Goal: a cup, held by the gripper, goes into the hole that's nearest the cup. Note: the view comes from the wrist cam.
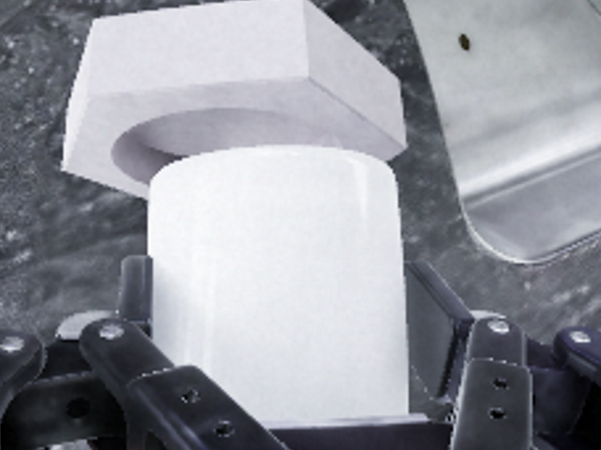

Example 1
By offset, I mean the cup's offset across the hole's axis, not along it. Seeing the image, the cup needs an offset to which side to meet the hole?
The left

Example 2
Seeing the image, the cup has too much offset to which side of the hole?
The right

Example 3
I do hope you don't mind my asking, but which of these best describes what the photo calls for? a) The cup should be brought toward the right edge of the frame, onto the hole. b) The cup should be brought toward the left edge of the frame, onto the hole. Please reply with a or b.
b

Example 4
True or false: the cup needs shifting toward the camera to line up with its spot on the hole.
False

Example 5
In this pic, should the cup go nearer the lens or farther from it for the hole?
Farther

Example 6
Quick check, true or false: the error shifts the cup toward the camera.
True

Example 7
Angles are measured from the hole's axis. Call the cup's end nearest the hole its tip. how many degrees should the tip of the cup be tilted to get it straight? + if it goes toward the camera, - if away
-6°

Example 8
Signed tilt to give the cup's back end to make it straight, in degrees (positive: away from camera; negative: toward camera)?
-6°
